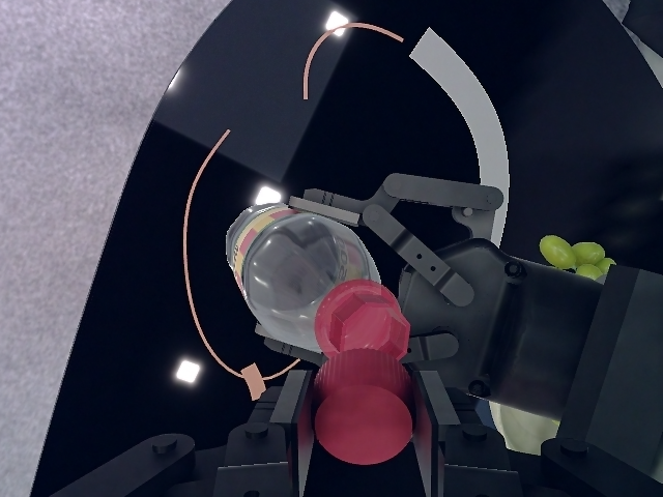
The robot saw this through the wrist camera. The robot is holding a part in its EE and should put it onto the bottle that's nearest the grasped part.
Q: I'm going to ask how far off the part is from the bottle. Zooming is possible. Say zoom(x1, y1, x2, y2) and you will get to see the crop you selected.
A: zoom(210, 217, 490, 497)
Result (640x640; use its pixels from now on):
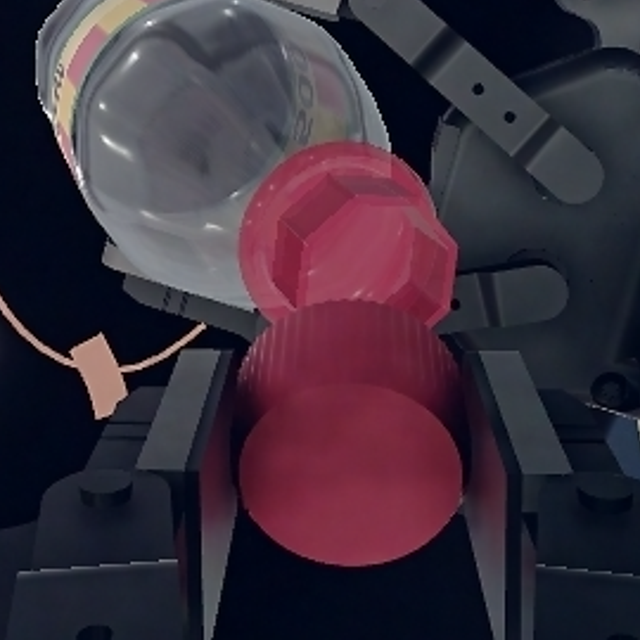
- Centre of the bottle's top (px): [378, 276]
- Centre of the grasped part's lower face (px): [349, 397]
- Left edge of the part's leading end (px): [236, 387]
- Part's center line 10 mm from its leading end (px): [349, 445]
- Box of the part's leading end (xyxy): [236, 298, 463, 489]
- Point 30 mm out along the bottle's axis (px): [471, 355]
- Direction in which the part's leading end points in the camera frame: [0.05, -0.35, 0.94]
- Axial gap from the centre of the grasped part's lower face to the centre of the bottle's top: 9 mm
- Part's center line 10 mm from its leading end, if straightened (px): [376, 429]
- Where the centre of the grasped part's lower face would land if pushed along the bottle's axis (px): [328, 372]

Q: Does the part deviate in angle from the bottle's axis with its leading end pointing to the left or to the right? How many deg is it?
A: 18.9 deg right

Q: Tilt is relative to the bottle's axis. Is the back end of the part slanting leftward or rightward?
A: It slants leftward.

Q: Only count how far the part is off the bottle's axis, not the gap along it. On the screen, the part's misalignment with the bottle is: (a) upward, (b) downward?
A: (b) downward

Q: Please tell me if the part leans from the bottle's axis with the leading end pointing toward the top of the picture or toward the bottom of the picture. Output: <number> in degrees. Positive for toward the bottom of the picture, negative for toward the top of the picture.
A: -12.0
